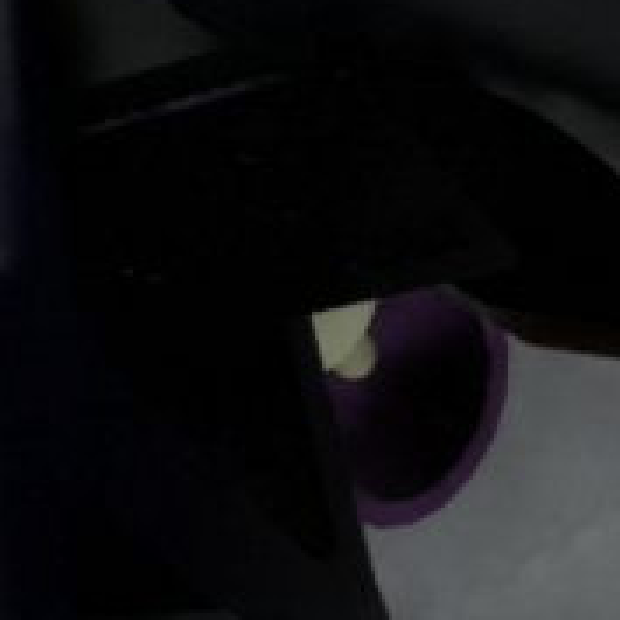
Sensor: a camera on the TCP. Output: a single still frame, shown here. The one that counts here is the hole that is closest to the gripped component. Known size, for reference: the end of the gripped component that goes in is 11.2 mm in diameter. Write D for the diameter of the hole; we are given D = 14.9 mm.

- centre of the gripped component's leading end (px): [365, 366]
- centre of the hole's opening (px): [405, 390]
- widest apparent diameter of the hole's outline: 225 px
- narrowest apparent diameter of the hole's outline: 154 px
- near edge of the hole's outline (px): [479, 425]
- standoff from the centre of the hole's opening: 1.3 mm
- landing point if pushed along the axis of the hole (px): [378, 372]
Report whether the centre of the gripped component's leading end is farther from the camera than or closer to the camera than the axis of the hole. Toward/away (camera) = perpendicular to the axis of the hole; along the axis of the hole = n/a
farther
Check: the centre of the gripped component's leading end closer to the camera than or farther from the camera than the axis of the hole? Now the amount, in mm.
farther, 3.1 mm
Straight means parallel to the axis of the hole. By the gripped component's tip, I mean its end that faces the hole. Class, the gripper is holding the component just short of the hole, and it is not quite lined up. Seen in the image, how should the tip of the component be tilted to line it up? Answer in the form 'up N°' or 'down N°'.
up 13.8°
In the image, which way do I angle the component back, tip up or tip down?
Tip up
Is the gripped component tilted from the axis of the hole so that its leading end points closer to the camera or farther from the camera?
farther
